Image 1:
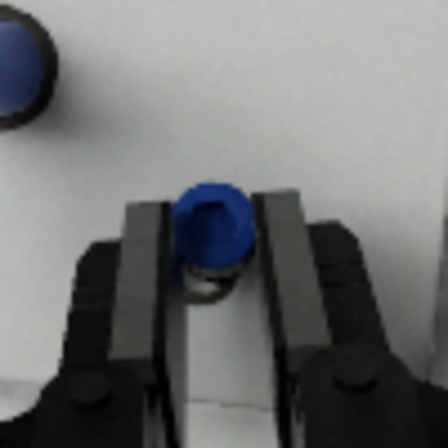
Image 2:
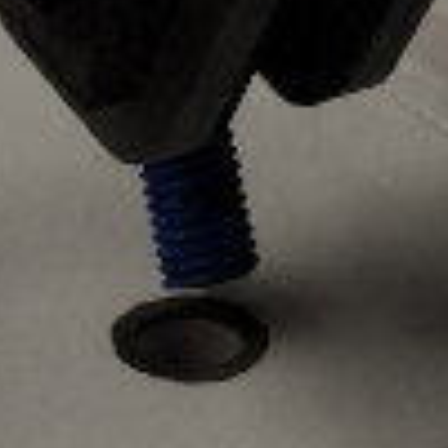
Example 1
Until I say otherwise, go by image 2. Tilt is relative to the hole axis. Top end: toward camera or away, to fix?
toward
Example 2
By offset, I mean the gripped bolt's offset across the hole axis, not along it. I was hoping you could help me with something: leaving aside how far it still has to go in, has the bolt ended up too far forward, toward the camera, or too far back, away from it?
back
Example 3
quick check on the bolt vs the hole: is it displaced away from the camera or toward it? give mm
away from the camera, 3.9 mm
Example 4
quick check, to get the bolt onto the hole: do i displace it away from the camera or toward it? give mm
toward the camera, 3.9 mm
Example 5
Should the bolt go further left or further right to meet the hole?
left
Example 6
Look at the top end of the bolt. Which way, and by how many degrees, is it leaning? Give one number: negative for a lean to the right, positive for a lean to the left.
+11.9°
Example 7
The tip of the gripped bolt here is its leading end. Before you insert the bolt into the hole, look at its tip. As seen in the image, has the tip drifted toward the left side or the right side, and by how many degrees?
The right side, 11.9 degrees
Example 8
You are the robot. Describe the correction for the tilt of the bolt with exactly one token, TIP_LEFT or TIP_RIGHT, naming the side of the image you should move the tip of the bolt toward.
TIP_LEFT
